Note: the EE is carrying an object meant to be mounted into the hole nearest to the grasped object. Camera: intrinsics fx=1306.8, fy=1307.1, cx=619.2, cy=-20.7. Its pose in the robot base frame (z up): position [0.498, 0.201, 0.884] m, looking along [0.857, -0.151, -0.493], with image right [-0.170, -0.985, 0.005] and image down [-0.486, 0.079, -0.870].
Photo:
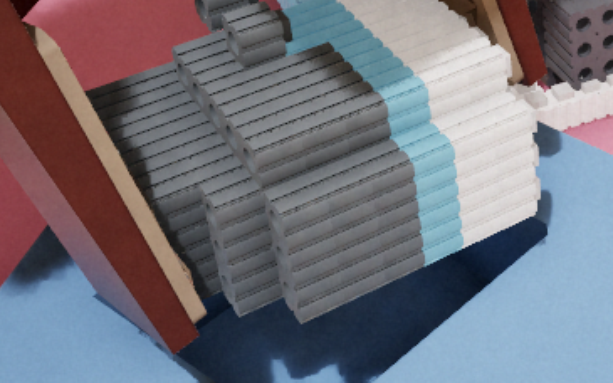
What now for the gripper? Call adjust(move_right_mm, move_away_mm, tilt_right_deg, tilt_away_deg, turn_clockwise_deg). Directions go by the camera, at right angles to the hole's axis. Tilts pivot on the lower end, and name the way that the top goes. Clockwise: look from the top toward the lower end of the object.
adjust(-0.1, -1.9, 1, 0, -18)
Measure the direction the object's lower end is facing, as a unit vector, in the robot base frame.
[0.01, -0.02, -1.00]
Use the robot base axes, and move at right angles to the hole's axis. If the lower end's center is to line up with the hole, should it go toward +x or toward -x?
-x
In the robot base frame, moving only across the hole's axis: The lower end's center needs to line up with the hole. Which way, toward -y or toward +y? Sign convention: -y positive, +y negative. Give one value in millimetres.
0.1
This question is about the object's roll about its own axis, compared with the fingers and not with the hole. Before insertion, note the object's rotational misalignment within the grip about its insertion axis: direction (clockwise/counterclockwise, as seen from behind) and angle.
Clockwise, 11°
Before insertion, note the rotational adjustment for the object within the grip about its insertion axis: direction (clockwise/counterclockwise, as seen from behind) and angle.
Counterclockwise, 11°
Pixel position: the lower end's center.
(324, 202)
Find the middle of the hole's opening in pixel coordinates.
(332, 260)
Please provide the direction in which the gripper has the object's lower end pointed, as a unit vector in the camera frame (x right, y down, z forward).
[0.02, 0.86, 0.50]
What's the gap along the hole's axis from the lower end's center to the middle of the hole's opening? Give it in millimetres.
8.8 mm
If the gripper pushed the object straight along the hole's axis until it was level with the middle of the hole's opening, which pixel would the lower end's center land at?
(331, 252)
